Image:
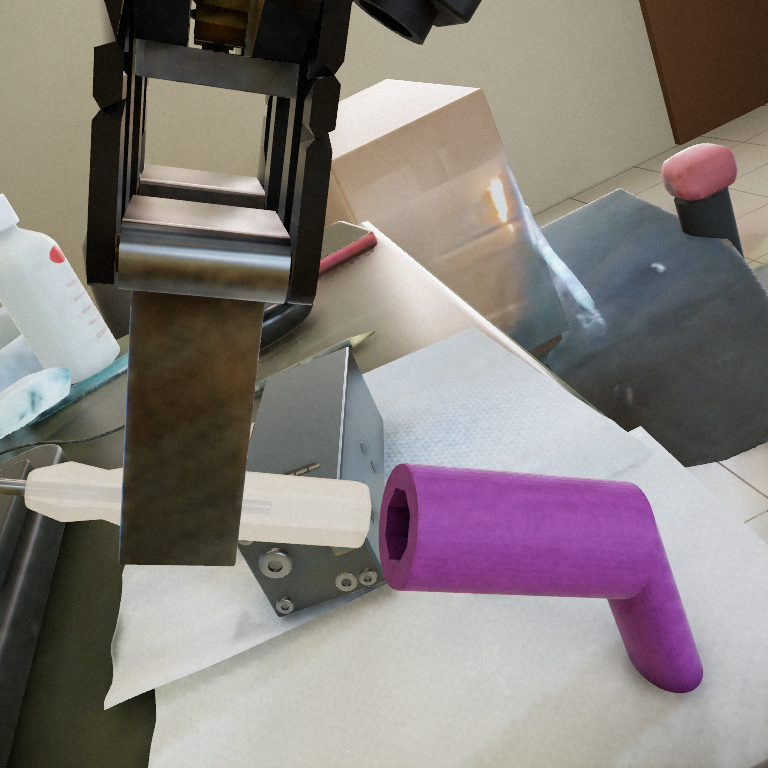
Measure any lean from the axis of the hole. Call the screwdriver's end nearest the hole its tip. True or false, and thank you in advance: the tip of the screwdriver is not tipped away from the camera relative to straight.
True

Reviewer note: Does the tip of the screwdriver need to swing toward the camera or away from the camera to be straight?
The tip needs to swing 2° away from the camera.

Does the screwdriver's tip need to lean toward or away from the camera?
It needs to lean away from the camera.

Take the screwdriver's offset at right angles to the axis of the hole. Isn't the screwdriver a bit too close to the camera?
No

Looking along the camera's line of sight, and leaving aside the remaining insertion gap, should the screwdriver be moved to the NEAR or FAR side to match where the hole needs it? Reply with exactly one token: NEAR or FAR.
NEAR

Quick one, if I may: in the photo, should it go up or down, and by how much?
Down, 2.0 mm

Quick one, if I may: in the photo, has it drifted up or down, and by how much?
Up, 2.0 mm

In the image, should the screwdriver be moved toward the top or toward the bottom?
Bottom
